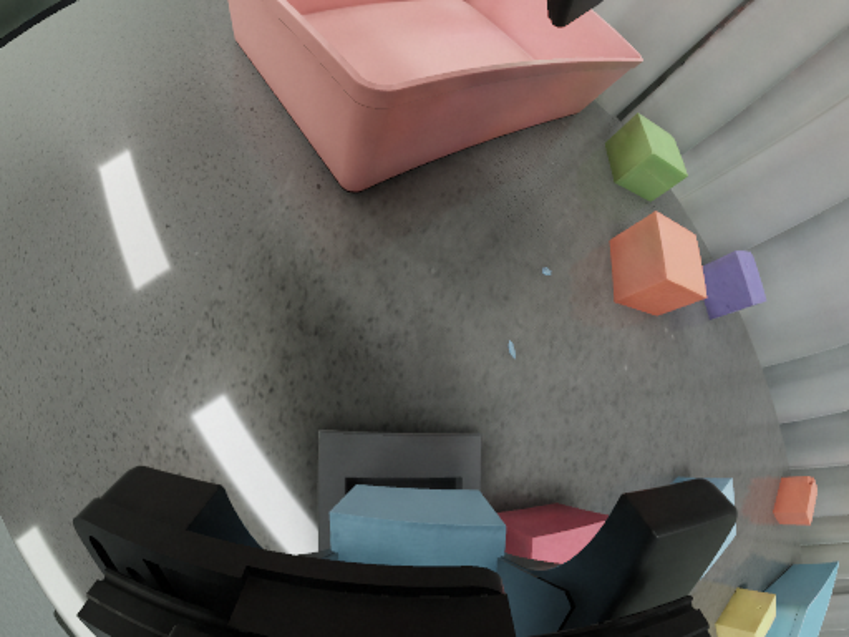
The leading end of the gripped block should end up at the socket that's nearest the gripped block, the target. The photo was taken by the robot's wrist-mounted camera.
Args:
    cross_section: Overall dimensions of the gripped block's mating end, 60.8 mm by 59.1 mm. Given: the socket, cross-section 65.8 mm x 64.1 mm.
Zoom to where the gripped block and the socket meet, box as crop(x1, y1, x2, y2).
crop(300, 420, 510, 630)
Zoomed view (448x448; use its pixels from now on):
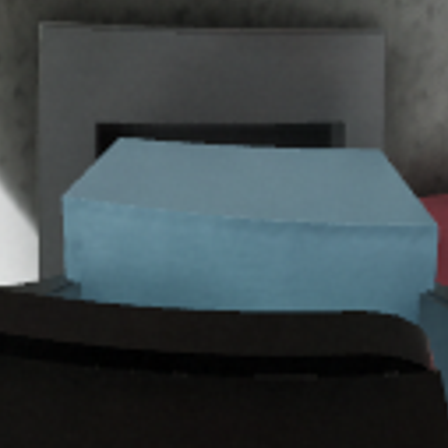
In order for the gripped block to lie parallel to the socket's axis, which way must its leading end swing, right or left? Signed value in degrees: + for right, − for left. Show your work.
Leading end at (245, 262)
30 mm back along its center line: (244, 308)
If it were straight, that would be at (286, 306)
The difference has a component of 41.1 px left
At about 4.86 px/mm, that's 41.1 / 4.86 = 8.5 mm
Its back end leans asin(8.5 / 30) = 16° that way, so its leading end points right
So: -16
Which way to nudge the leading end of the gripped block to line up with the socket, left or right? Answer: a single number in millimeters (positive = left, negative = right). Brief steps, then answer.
Leading end at (245, 262), socket at (223, 240)
Gap along the axis ≈ 19.3 mm
Pushed straight in, it lands at (225, 239)
Its miss has a component of 1.8 px right
Scale that way ≈ 3.8 px/mm
Offset = 1.8 / 3.8 = 0.5 mm
So: 0.5
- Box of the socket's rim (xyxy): [96, 119, 345, 353]
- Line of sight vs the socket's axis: 22°
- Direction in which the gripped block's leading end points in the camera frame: [-0.01, 0.27, 0.96]
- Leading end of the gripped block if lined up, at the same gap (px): (243, 263)
